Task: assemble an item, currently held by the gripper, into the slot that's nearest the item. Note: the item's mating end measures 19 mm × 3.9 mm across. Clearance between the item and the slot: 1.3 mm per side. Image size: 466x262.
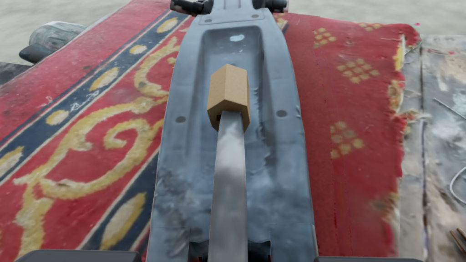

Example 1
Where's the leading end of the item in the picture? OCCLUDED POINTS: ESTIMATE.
(231, 112)
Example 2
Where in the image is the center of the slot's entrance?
(228, 116)
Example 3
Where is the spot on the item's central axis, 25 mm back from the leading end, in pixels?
(230, 138)
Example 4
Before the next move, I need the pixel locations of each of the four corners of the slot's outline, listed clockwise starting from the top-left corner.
(214, 115), (241, 112), (242, 118), (216, 121)
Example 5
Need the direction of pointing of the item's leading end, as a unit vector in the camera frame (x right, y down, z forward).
[0.02, -0.78, 0.62]
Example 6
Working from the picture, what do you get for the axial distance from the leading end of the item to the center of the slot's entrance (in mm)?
0.6 mm
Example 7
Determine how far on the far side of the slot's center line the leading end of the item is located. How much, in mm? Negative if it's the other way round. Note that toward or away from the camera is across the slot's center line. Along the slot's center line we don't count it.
-5.6
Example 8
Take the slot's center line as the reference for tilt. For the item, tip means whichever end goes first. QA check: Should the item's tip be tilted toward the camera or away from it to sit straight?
The tip should be tilted 5° away from the camera.
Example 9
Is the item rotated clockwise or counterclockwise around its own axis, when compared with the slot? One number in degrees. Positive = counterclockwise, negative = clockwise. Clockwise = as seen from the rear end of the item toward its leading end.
-16
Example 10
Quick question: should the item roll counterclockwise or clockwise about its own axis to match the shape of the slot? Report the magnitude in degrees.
Counterclockwise, 16 degrees
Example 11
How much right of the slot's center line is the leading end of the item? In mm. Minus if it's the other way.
2.1
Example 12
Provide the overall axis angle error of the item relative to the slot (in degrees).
5 degrees
